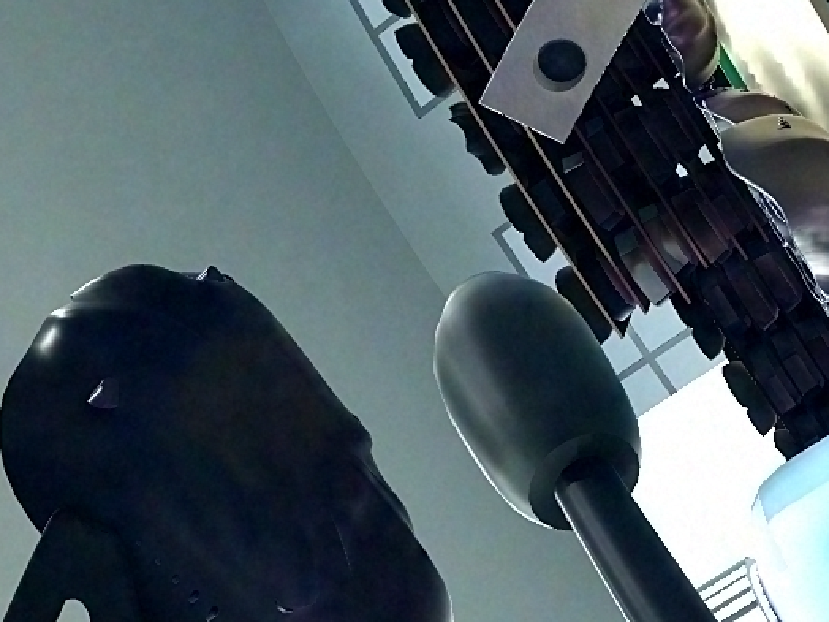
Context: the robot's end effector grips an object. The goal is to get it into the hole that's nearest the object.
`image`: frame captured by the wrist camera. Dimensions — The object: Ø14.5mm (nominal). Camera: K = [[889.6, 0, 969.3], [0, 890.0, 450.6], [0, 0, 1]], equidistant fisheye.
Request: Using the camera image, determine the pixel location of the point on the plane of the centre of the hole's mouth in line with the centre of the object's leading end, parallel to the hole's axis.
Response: x=566, y=59
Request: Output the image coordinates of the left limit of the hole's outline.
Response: x=532, y=70
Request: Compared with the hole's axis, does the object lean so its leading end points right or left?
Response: Left
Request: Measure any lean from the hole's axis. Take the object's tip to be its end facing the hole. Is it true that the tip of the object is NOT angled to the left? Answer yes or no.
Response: no
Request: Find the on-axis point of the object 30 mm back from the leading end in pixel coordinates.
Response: x=589, y=511
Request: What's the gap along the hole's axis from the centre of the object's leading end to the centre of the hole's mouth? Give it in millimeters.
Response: Can't tell exactly when looking along the axis: probably 159 to 187 mm. A look from the side would help.
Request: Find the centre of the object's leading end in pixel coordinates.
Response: x=487, y=314
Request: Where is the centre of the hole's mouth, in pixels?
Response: x=559, y=65
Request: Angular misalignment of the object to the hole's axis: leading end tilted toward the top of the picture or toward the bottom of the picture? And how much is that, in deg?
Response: Up, 10°
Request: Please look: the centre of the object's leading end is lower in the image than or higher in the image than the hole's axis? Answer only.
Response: Higher
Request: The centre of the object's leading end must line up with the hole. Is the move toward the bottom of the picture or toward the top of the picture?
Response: Down
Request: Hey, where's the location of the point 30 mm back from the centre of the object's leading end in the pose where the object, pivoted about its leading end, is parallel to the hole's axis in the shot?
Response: x=449, y=495
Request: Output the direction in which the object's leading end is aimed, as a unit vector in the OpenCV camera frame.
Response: [-0.62, -0.58, 0.53]
